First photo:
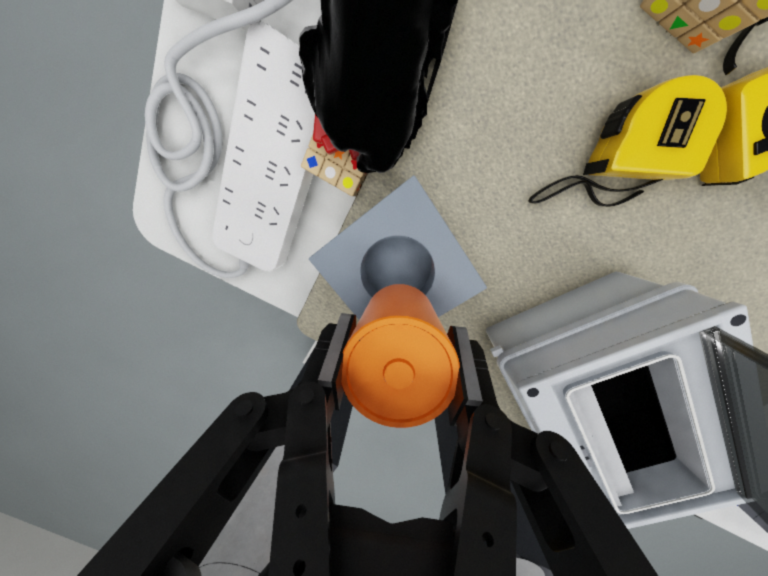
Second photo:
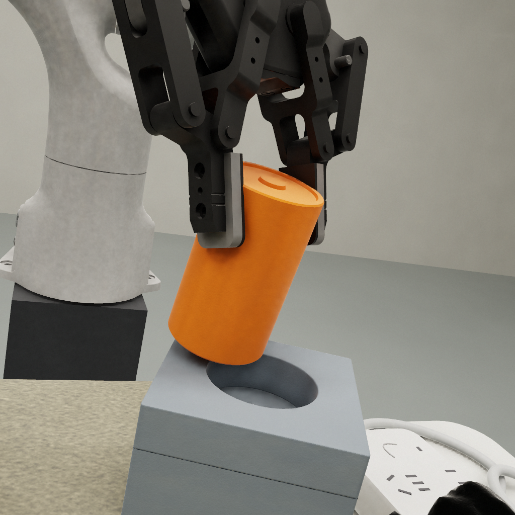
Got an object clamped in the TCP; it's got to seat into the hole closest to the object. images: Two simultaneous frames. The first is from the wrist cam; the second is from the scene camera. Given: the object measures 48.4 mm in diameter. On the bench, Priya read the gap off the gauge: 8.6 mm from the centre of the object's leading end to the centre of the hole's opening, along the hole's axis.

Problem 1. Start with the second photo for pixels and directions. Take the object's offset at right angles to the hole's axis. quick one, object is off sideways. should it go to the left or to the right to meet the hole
to the right
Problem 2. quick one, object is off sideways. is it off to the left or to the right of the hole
to the left
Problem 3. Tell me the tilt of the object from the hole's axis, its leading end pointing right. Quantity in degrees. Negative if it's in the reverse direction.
-8
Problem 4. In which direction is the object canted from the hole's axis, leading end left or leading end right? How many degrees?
Left, 8 degrees
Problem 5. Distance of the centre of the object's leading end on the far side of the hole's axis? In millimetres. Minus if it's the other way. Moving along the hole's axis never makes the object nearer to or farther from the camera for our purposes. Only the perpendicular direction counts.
16
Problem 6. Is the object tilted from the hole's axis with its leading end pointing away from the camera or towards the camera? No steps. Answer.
Away
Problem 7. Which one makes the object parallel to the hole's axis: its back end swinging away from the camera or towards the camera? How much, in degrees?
Away, 6 degrees
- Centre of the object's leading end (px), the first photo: [399, 317]
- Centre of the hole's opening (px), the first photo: [397, 273]
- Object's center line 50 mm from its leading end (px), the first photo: [399, 344]
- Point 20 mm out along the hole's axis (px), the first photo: [396, 282]
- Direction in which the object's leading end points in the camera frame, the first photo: [0.06, -0.17, 0.98]
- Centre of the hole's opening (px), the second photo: [262, 377]
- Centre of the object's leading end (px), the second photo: [216, 335]
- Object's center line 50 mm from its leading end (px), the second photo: [249, 243]
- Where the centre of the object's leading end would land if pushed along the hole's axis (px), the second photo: [212, 351]
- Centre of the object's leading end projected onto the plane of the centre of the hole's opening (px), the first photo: [399, 312]
